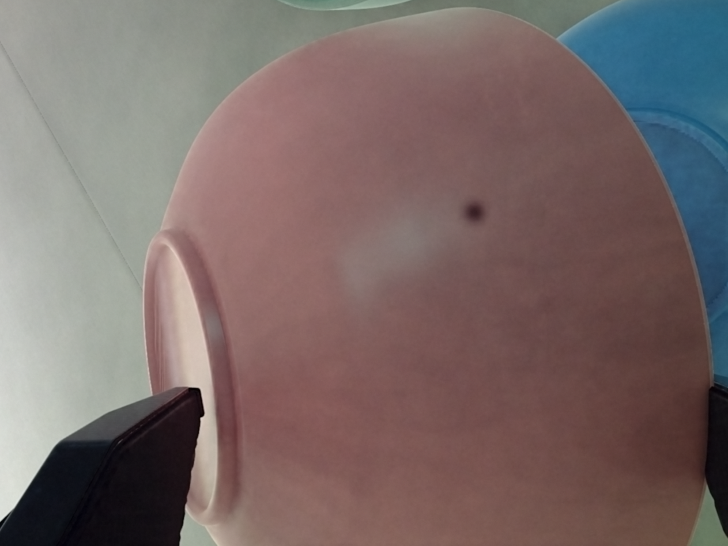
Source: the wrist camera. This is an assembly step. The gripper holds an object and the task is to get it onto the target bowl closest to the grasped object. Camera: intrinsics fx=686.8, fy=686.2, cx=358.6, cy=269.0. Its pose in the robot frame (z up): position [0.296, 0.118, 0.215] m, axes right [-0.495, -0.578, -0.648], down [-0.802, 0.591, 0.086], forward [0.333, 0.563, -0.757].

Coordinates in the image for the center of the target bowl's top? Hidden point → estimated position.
(622, 229)

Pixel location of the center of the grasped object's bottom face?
(438, 328)

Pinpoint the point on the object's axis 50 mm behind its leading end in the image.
(217, 368)

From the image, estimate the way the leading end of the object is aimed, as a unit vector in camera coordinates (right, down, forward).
[0.88, -0.11, 0.47]

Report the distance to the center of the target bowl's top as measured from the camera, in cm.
16.6 cm

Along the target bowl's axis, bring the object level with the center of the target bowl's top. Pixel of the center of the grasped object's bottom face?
(506, 310)

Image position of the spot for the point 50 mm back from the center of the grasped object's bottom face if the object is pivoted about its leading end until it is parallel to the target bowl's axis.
(269, 374)

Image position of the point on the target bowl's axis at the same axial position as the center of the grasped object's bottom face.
(563, 236)

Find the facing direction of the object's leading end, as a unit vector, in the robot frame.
[-0.19, -0.31, -0.93]

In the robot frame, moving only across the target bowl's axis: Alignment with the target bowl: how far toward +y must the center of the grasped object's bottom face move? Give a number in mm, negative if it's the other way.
-35.6

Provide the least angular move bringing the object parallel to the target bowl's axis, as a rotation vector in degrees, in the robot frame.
[18, -11, 0]

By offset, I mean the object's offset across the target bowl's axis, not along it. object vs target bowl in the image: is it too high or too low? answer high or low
low

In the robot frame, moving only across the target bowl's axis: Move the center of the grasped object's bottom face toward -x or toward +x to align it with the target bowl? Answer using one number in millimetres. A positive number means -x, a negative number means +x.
2.1

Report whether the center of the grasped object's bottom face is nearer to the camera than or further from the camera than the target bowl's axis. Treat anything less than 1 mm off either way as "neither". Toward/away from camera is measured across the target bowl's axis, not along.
further

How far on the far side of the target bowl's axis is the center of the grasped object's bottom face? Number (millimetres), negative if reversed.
33.2

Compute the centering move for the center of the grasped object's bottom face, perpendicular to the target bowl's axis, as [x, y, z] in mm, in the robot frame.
[-2.1, -35.6, 0.0]

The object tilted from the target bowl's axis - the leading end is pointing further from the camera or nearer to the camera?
nearer

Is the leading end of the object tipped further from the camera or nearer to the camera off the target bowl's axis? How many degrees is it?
nearer, 21°
